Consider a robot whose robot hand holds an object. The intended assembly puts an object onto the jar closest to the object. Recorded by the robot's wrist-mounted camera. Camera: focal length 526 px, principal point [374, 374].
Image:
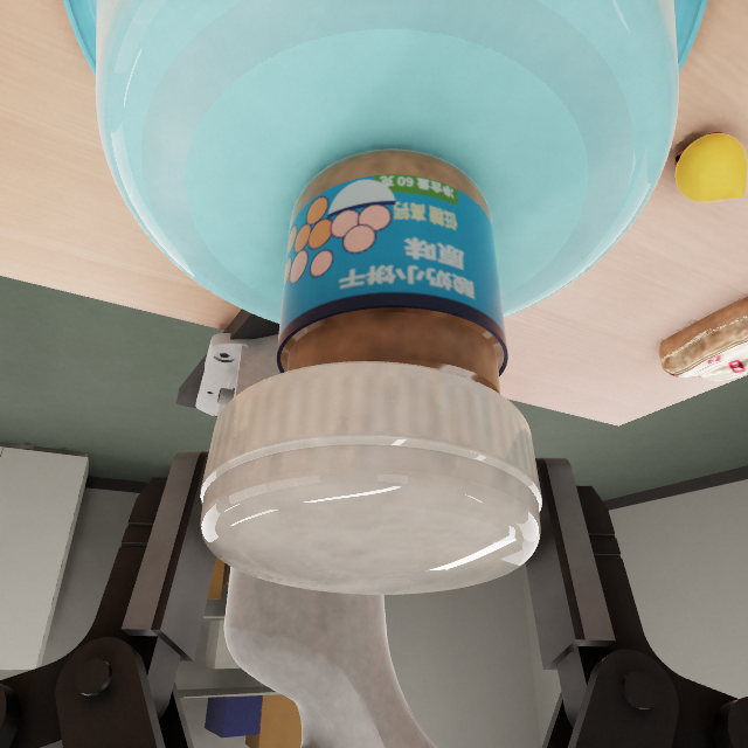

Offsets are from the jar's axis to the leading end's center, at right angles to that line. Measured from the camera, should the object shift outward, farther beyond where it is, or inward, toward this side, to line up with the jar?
Outward

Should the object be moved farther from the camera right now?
Yes

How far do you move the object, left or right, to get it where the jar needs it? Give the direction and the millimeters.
5.1 mm right

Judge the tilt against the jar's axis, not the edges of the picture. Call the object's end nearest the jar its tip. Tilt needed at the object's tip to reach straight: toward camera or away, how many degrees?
Toward, 9°
